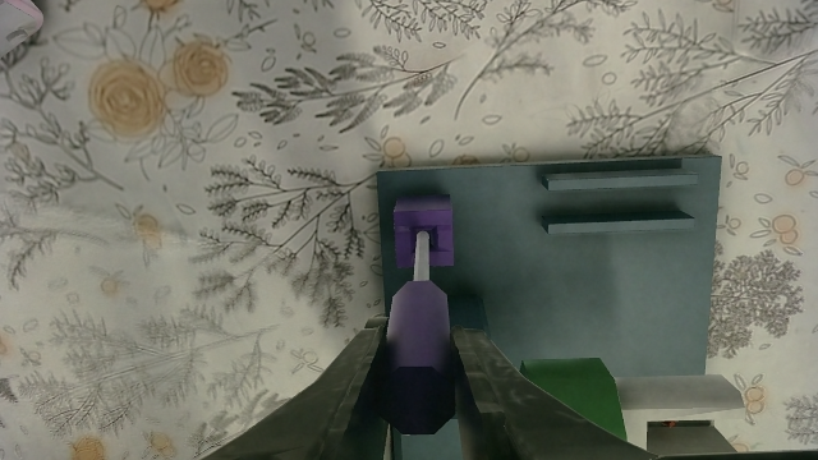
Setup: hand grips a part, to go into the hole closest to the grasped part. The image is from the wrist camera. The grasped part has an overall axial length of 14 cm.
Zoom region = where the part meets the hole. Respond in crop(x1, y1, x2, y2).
crop(360, 160, 490, 290)
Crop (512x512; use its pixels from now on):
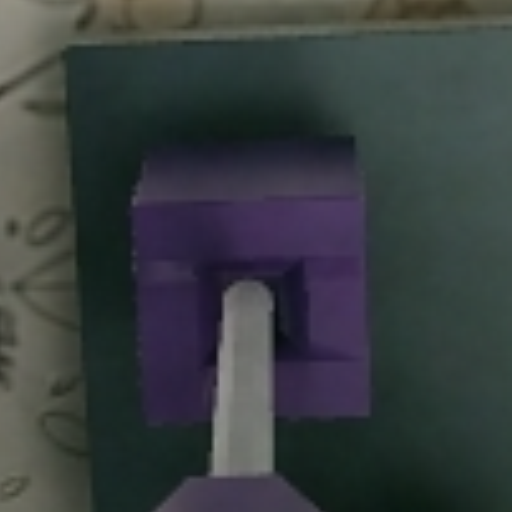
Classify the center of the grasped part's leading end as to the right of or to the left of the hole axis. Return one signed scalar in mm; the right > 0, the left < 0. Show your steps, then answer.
Leading end at (247, 297), hole at (252, 311)
Gap along the axis ≈ 4.6 mm
Pushed straight in, it lands at (248, 287)
Its miss has a component of 3.8 px to the left
Scale that way ≈ 8.91 px/mm
Offset = 3.8 / 8.91 = 0.4 mm
Answer: -0.4
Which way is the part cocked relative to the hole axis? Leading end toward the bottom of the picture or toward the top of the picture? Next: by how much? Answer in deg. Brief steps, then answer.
Leading end at (247, 297)
50 mm back along its center line: (243, 434)
If it were straight, that would be at (239, 438)
The difference has a component of 4.6 px toward the top of the picture
At about 10.53 px/mm, that's 4.6 / 10.53 = 0.4 mm
Its back end leans asin(0.4 / 50) = 0° that way
Answer: 0°
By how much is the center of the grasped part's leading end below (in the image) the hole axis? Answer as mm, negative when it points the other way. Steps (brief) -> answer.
Leading end at (247, 297), hole at (252, 311)
Gap along the axis ≈ 4.6 mm
Pushed straight in, it lands at (248, 287)
Its miss has a component of 24.2 px toward the top of the picture
Scale that way ≈ 8.53 px/mm
Offset = 24.2 / 8.53 = 2.8 mm
Answer: -2.8
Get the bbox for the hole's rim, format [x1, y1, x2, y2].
[199, 261, 304, 360]
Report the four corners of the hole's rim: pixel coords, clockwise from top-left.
(199, 265), (300, 261), (304, 357), (204, 360)
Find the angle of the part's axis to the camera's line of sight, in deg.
14
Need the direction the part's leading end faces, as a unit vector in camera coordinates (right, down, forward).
[0.03, -0.24, 0.97]
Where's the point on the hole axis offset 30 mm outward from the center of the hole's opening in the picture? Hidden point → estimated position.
(248, 389)
